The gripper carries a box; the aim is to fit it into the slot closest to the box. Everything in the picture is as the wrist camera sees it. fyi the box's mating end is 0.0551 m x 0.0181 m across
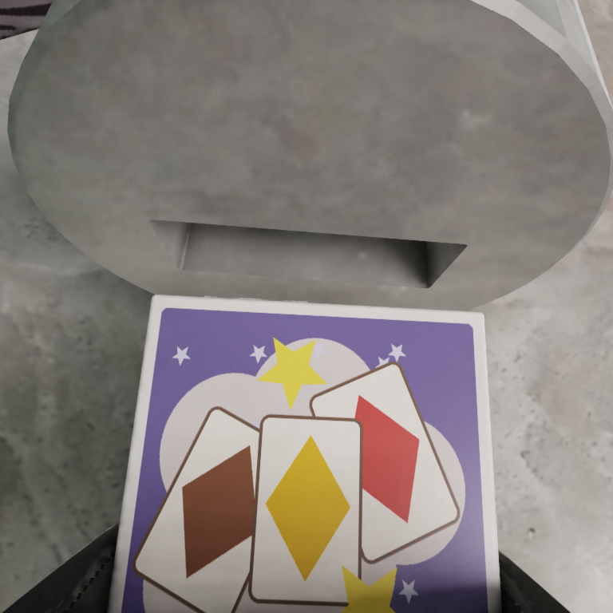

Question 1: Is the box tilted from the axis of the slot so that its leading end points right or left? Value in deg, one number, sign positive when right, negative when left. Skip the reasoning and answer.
-1
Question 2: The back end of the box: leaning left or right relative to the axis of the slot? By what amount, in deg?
Right, 1 deg
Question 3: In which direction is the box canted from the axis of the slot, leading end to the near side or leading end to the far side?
Near side
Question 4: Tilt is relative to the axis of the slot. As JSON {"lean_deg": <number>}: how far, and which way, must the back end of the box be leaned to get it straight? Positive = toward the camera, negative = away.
{"lean_deg": 9}
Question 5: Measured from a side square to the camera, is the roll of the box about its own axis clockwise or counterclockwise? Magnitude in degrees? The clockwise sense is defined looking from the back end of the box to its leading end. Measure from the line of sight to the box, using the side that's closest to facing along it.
Clockwise, 3 deg
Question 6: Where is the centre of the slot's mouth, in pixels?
[307, 258]
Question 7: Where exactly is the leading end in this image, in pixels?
[316, 311]
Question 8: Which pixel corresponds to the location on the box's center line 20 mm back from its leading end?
[311, 421]
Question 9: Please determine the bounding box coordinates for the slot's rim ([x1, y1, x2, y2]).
[147, 219, 468, 288]
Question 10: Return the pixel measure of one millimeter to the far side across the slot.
2.4
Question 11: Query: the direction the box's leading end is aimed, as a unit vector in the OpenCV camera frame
[0.05, -0.98, 0.21]
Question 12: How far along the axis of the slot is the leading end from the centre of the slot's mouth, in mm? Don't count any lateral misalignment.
11.1 mm
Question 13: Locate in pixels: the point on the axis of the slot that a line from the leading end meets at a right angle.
[303, 310]
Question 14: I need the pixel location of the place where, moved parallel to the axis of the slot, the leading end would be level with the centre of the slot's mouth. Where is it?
[319, 259]
